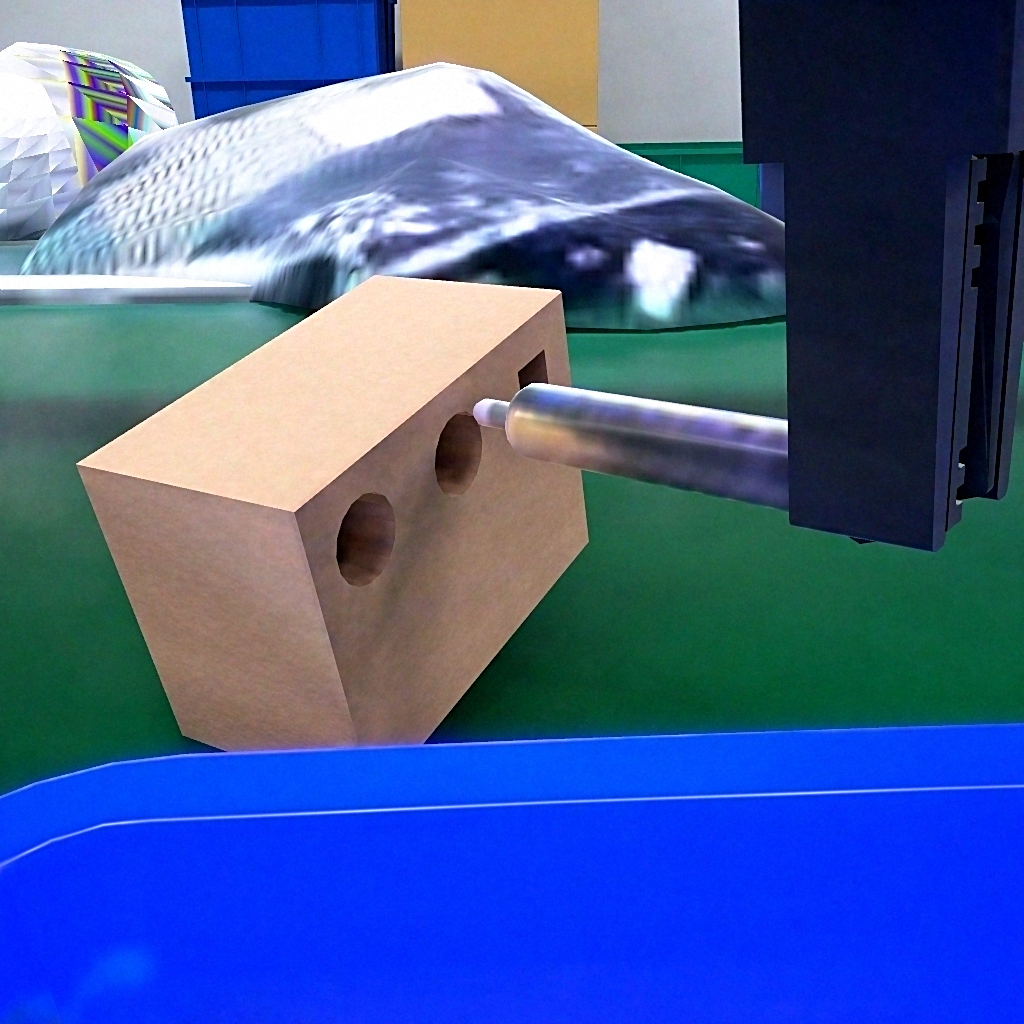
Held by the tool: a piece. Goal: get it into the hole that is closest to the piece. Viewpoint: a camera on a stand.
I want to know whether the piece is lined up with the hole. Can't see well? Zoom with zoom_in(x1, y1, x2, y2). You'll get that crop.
zoom_in(360, 240, 700, 580)
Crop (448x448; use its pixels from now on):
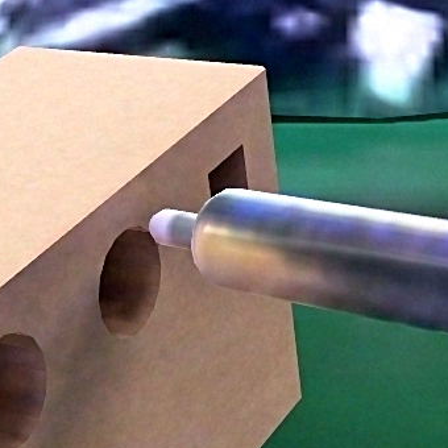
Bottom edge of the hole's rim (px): (122, 339)
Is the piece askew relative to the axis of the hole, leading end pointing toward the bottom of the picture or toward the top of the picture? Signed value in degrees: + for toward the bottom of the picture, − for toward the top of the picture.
-1
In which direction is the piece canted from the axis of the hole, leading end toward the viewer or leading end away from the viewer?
Away
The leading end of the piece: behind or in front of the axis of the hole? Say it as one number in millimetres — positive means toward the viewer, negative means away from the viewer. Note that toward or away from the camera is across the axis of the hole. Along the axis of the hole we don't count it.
0.0
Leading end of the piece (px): (156, 225)
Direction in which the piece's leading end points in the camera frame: [-0.76, -0.19, 0.62]
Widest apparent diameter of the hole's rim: 113 px
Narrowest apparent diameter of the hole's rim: 59 px
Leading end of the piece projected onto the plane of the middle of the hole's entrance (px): (140, 223)
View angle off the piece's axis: 49 degrees
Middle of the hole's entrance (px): (130, 282)
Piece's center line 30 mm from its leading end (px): (382, 265)
